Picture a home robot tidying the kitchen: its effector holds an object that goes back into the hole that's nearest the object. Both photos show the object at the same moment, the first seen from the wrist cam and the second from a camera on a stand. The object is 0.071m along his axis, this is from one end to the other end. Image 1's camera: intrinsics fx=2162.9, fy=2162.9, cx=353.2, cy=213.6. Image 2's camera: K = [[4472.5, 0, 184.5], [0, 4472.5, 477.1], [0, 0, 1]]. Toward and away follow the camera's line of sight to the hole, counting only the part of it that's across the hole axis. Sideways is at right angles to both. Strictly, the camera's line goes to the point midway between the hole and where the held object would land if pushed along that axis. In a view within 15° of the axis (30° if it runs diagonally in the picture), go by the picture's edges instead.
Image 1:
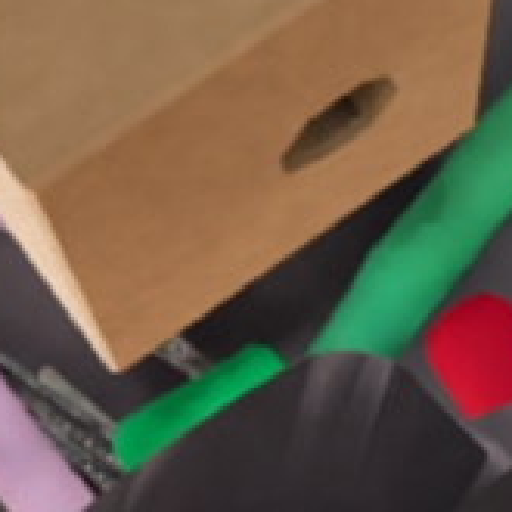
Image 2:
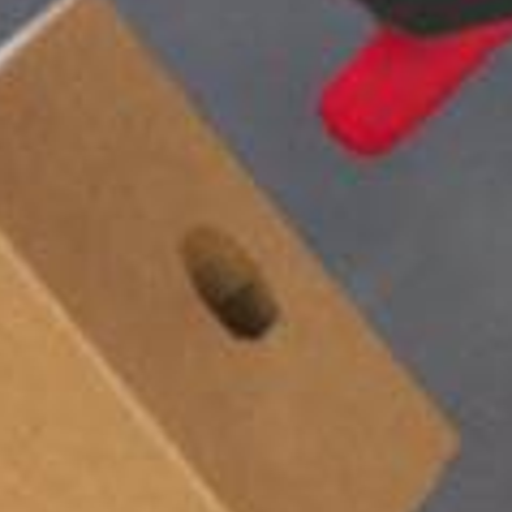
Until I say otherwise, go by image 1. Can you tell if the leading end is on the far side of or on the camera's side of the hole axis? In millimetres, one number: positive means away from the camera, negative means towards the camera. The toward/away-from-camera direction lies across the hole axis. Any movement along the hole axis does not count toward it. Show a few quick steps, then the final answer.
Image 1: leading end at (451, 311), hole at (339, 124)
Image 2: leading end at (341, 133), hole at (231, 284)
Let g be the gap along the axis, d the offset away from image 1's camera, and s the offset to the right in image 1
s ≈ -1.5 mm
In image 1 it looks 12.5 mm out along the axis: 0.96 g + 0.28 d = 12.5
In image 2 it looks -3.7 mm across the axis (down is positive): 0.95 d - 0.31 s = -3.7
Solving: g = 14.3 mm, d = -4.4 mm
Answer: -4.4
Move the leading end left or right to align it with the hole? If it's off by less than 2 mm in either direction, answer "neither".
neither
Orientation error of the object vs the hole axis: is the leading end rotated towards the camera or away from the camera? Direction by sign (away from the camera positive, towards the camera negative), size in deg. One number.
6
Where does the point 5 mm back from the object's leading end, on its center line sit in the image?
(500, 379)
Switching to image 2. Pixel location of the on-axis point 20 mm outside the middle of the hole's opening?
(456, 123)
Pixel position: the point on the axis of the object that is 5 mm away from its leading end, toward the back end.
(392, 87)
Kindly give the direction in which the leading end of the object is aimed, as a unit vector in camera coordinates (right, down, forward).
[-0.63, 0.54, 0.56]
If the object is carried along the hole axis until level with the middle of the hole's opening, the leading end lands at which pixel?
(180, 249)
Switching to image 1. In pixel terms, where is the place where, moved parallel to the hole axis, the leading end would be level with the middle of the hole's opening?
(306, 123)
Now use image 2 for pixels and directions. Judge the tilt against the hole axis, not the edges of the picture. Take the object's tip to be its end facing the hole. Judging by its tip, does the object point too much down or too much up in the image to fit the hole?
down
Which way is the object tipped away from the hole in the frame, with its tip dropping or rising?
dropping
